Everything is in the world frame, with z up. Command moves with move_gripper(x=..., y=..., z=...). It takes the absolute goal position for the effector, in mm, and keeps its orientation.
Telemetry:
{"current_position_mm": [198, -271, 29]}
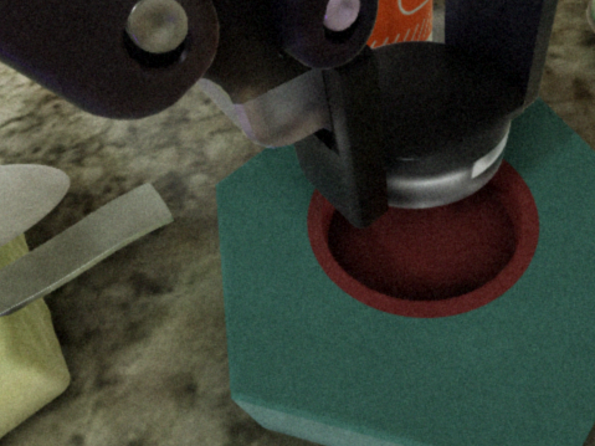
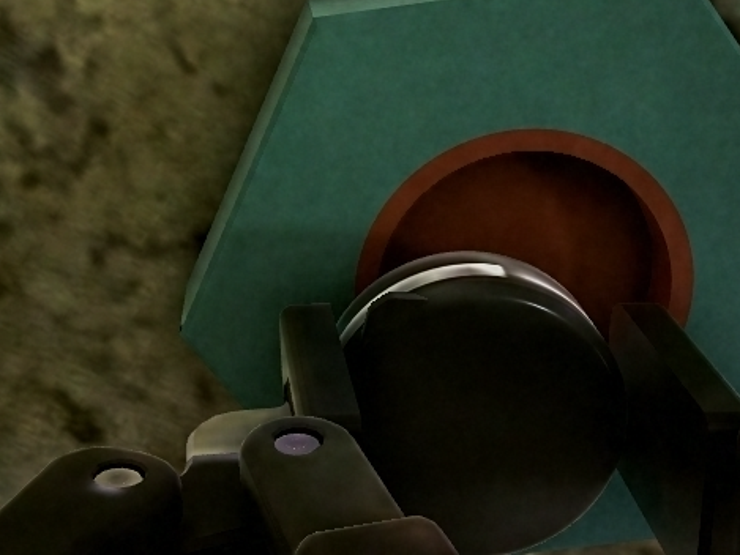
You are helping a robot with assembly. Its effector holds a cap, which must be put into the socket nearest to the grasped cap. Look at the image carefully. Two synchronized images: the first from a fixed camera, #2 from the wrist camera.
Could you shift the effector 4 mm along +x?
move_gripper(x=202, y=-271, z=29)
